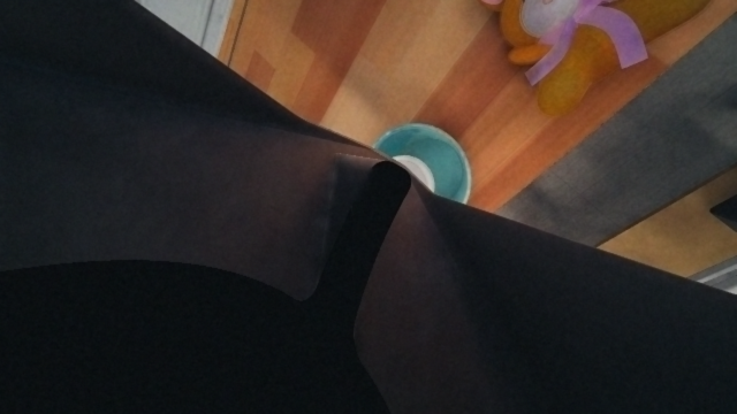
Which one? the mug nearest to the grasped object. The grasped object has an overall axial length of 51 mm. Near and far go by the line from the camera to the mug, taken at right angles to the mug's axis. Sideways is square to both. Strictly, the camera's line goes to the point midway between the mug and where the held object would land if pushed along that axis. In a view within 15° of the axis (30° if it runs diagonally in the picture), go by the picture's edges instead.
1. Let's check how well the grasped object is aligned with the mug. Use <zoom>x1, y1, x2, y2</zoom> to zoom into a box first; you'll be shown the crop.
<zoom>290, 60, 500, 270</zoom>
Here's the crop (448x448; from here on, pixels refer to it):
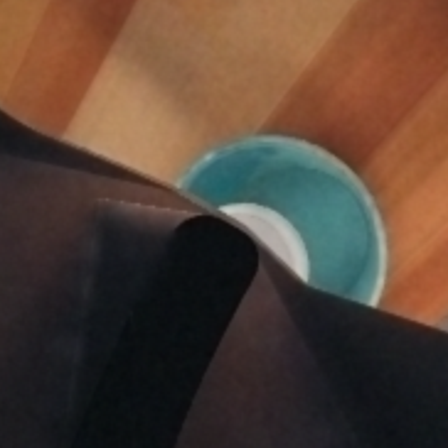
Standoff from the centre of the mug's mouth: 11 mm
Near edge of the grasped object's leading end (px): (302,238)
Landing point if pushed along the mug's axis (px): (259,260)
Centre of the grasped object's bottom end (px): (244,268)
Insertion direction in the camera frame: [0.46, -0.25, 0.85]

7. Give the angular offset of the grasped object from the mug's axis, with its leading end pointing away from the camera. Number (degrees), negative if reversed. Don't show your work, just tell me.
3
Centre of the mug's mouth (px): (258,259)
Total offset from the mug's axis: 0 mm
